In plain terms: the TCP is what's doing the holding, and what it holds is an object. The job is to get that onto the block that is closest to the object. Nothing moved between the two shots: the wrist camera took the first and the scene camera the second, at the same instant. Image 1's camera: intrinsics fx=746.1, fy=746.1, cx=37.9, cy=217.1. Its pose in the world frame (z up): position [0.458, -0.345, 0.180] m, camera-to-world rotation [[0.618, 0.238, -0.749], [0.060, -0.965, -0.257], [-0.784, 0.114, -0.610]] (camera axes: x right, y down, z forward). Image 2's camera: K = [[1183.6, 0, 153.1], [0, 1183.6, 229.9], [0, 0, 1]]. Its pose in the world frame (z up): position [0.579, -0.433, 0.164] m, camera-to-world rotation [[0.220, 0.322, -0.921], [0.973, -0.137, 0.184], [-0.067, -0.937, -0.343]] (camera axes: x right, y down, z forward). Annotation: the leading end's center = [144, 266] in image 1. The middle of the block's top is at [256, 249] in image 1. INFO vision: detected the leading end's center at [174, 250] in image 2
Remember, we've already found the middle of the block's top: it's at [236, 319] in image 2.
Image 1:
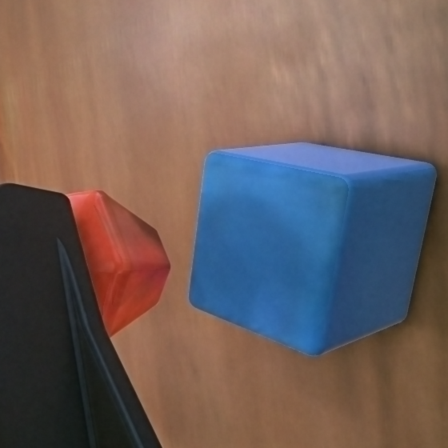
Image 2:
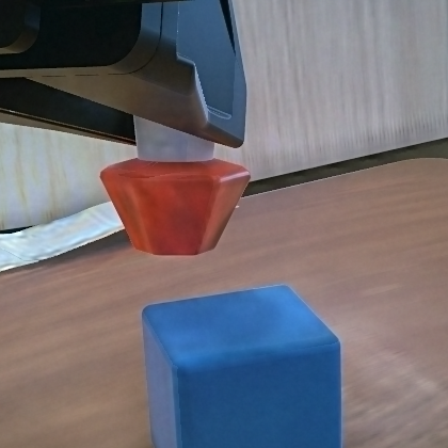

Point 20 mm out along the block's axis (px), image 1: [178, 267]
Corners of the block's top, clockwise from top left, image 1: [202, 147], [349, 179], [317, 363], [183, 305]
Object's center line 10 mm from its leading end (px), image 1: [99, 266]
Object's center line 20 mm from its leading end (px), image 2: [175, 147]
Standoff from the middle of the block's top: 8.6 mm
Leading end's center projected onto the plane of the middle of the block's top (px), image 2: [177, 290]
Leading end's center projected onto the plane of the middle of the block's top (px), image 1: [176, 259]
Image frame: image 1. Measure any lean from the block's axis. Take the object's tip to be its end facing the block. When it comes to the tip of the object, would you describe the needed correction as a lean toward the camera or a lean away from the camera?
Away
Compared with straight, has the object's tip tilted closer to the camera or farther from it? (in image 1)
Closer to the camera.
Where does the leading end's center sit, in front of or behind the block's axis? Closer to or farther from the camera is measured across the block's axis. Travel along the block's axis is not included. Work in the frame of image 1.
Behind
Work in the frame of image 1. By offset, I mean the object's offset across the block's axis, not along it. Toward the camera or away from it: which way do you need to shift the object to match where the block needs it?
Toward
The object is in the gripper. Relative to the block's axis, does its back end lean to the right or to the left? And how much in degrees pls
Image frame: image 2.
Right, 4°
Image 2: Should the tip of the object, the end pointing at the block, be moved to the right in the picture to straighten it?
Yes
